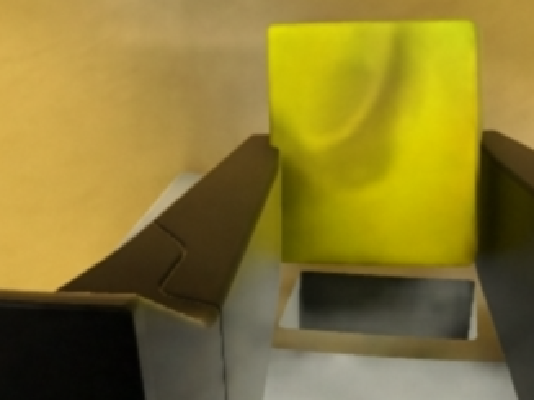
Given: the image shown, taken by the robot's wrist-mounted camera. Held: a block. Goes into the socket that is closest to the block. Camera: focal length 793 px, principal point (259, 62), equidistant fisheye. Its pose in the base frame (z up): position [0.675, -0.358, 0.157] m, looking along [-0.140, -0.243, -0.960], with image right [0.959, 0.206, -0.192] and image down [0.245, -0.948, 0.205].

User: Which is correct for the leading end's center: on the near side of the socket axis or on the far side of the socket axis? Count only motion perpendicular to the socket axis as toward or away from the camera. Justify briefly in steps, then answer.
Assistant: Leading end at (381, 254), socket at (382, 303)
Gap along the axis ≈ 10.2 mm
Pushed straight in, it lands at (377, 316)
Its miss has a component of 13.3 px to the near side
Scale that way ≈ 3.3 px/mm
Offset = 13.3 / 3.3 = 4.0 mm
Final answer: Near side

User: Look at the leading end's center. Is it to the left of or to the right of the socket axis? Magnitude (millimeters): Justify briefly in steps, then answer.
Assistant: Leading end at (381, 254), socket at (382, 303)
Gap along the axis ≈ 10.2 mm
Pushed straight in, it lands at (377, 316)
Its miss has a component of 4.2 px left
Scale that way ≈ 6.74 px/mm
Offset = 4.2 / 6.74 = 0.6 mm
Final answer: 0.6 mm left

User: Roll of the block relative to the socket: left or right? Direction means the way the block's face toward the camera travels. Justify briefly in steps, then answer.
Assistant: Across its leading end, its midline runs from (286, 250) to (480, 256)
Matched to the socket, that would run from (283, 253) to (480, 253)
So it's rolled about 6° left
Final answer: Left

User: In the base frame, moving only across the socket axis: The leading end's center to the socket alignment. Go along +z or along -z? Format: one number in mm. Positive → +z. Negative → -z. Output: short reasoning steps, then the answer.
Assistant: Move right ≈ 0.6 mm, along [0.98, 0.21, -0.02]
Move to the far side ≈ 4.0 mm, along [-0.02, 0.00, -1.00]
z: 0.6 × -0.02 + 4.0 × -1.0 = -4.0 mm
Final answer: -4.0

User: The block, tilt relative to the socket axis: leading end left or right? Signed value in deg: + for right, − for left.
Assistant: 3

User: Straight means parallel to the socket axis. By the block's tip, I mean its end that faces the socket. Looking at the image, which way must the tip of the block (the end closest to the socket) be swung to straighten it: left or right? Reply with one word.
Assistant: left

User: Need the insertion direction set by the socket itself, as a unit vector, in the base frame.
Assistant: [0.21, -0.98, 0.00]

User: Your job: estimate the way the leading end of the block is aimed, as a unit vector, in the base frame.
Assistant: [0.26, -0.95, 0.19]

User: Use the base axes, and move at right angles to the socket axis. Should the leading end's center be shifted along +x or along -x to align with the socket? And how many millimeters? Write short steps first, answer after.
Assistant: Move right ≈ 0.6 mm, along [0.98, 0.21, -0.02]
Move to the far side ≈ 4.0 mm, along [-0.02, 0.00, -1.00]
x: 0.6 × 0.98 + 4.0 × -0.02 = 0.5 mm
Final answer: 0.5 mm +x

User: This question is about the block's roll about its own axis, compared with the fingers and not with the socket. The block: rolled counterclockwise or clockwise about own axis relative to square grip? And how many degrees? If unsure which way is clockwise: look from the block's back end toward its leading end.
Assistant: 16 deg clockwise

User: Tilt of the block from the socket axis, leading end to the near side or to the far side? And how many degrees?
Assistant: 11 deg to the near side

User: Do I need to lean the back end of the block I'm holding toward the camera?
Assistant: Yes.

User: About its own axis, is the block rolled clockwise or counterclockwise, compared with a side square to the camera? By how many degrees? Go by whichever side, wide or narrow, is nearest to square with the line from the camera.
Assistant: 9 deg clockwise

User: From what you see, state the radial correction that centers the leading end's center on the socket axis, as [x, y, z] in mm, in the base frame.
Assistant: [0.5, 0.1, -4.0]

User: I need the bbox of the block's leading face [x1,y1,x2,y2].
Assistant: [268, 237, 482, 273]

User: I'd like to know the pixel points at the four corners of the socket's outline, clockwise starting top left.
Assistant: (297, 269), (473, 279), (480, 340), (278, 327)

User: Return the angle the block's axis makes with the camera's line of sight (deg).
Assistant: 76

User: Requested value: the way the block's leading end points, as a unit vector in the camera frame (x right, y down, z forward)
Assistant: [0.02, 1.00, 0.01]

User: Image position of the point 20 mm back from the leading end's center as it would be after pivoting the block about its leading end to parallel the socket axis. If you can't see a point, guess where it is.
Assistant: (388, 118)
